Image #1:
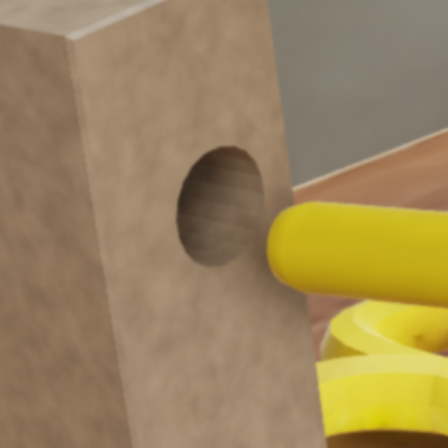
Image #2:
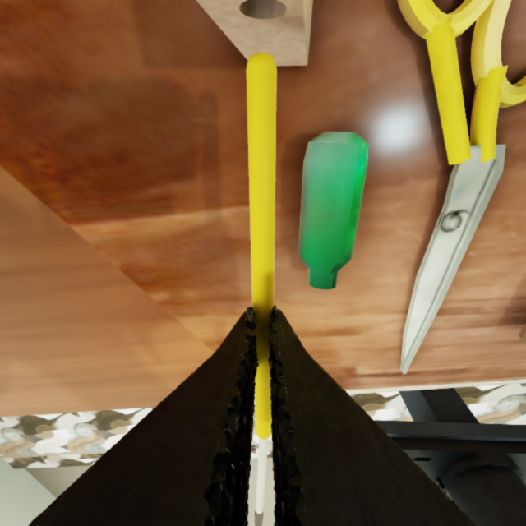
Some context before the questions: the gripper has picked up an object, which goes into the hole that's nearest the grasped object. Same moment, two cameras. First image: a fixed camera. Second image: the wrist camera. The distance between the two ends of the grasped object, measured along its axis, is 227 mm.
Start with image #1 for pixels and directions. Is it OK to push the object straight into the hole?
Not yet. Swing the object's rear end 5° toward the bottom of the picture, pivoting on its leading end. Shift the object 2.1 mm toward the top of the picture. Then push it straight in.
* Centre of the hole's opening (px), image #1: (220, 206)
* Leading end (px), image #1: (285, 245)
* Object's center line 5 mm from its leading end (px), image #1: (329, 249)
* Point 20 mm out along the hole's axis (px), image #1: (392, 244)
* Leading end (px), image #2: (261, 55)
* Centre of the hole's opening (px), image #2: (263, 9)
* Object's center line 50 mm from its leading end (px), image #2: (260, 241)
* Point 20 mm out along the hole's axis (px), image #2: (261, 108)
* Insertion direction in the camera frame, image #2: [0.02, -0.89, -0.46]
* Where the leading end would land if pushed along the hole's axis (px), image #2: (262, 13)
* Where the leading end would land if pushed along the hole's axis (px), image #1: (219, 230)
